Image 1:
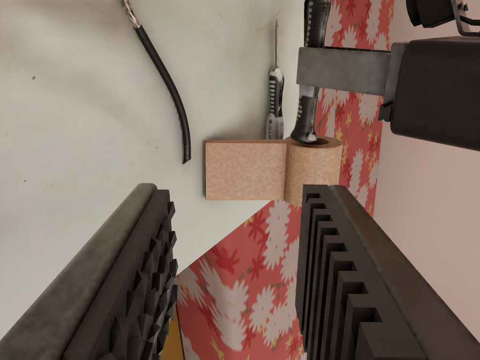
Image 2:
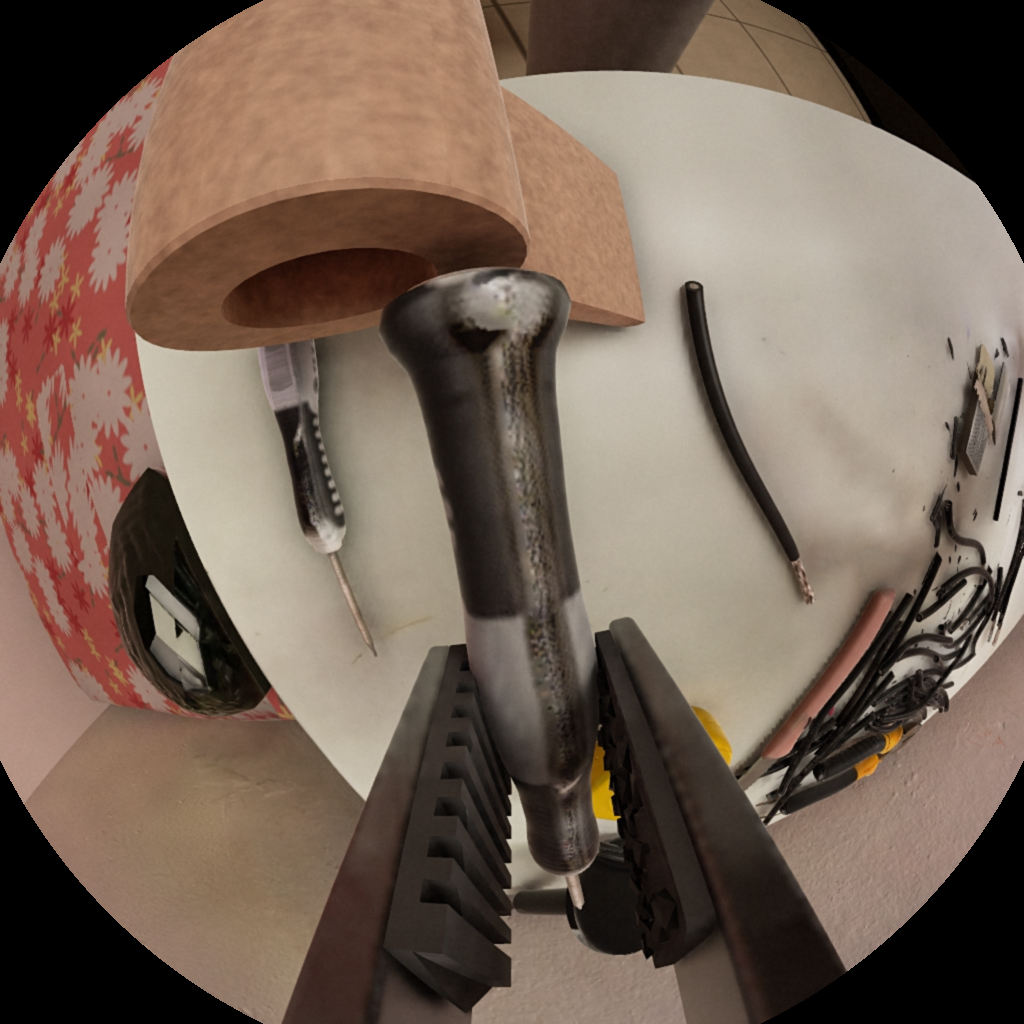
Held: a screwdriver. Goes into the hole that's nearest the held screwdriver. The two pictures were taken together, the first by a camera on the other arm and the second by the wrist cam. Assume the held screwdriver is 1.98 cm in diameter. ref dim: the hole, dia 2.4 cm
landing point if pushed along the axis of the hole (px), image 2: [466, 264]
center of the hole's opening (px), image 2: [329, 294]
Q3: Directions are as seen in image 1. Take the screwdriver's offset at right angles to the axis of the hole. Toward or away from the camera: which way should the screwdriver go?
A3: Away from the camera
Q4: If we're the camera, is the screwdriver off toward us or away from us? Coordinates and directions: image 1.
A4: toward us
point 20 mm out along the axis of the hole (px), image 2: [356, 469]
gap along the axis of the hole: 3.6 mm
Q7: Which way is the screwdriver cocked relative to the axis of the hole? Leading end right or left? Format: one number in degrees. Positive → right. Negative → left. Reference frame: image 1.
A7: -3
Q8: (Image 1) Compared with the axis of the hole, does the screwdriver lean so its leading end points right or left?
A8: left
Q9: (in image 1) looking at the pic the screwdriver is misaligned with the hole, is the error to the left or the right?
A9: to the left
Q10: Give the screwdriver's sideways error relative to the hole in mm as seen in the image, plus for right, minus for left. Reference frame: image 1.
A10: -7.2 mm
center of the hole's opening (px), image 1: [313, 141]
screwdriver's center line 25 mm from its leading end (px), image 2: [510, 526]
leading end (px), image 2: [471, 294]
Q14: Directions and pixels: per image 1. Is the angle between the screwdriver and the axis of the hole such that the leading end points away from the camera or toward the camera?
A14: away
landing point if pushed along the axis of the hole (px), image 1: [302, 144]
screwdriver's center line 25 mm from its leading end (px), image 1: [307, 105]
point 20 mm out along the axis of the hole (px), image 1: [315, 114]
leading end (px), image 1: [303, 139]
